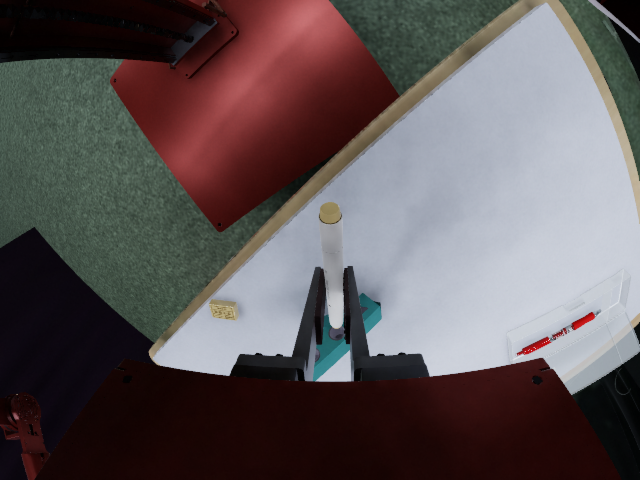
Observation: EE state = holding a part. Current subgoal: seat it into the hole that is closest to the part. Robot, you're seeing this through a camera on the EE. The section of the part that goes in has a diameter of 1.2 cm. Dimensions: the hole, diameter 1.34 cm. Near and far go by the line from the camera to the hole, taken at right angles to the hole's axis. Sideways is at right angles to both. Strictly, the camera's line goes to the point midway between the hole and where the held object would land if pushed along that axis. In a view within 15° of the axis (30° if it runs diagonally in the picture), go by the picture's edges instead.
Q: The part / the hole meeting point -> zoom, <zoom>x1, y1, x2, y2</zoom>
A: <zoom>290, 280, 390, 380</zoom>
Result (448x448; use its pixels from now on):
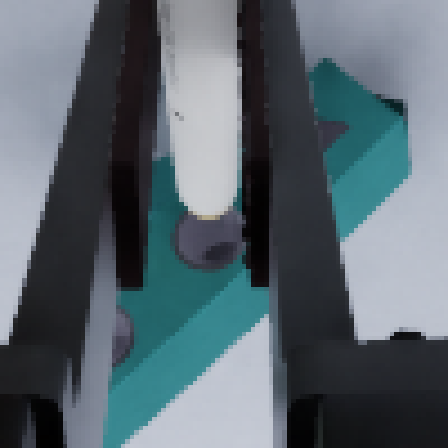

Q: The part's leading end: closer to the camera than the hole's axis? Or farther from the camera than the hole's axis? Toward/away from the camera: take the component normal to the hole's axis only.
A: farther

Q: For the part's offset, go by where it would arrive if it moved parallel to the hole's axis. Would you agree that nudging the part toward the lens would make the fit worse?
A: No

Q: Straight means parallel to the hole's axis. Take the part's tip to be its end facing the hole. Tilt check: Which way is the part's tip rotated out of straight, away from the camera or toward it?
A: The tip is rotated 6° away from the camera.

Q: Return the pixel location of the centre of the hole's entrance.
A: (209, 235)

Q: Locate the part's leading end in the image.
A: (208, 197)

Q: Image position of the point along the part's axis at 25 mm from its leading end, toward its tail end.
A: (205, 147)

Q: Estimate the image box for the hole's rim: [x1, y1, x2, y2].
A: [177, 205, 242, 266]

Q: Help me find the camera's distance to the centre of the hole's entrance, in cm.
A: 27.0 cm

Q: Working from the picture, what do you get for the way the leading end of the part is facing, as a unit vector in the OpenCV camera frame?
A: [0.07, 0.62, 0.79]

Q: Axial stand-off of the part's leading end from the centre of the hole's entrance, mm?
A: 11.4 mm

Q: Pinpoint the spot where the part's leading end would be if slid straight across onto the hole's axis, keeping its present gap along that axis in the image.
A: (199, 214)

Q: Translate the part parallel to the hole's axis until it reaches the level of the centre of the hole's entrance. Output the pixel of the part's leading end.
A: (218, 219)

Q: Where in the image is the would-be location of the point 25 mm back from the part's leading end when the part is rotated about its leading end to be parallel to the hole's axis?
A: (183, 142)
